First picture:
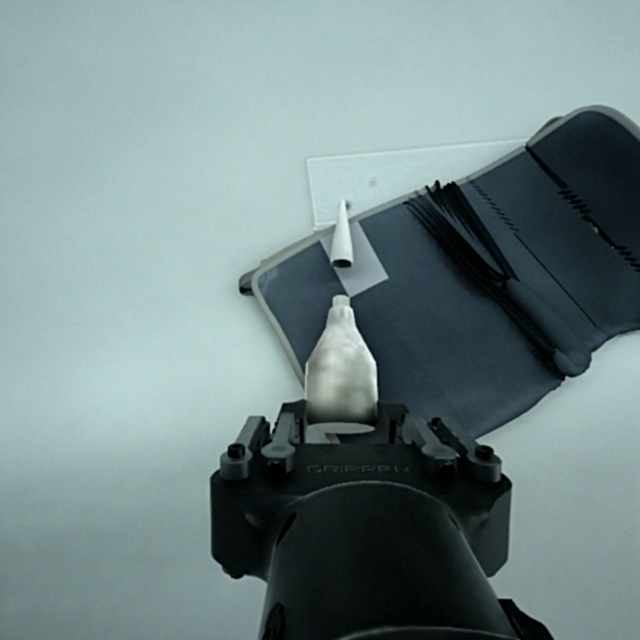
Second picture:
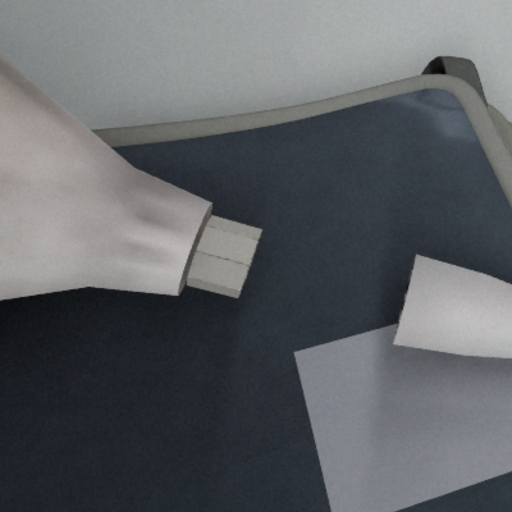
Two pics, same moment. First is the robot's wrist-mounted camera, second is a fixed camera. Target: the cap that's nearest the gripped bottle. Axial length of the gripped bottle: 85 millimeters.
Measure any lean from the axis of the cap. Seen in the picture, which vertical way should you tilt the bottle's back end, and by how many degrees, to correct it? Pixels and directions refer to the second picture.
Down, 3°
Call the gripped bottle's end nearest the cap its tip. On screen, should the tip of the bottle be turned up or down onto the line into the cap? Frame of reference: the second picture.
up
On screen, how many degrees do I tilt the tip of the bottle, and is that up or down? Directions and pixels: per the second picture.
3°, up
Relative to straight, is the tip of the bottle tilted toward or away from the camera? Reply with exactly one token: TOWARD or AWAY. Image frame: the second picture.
AWAY
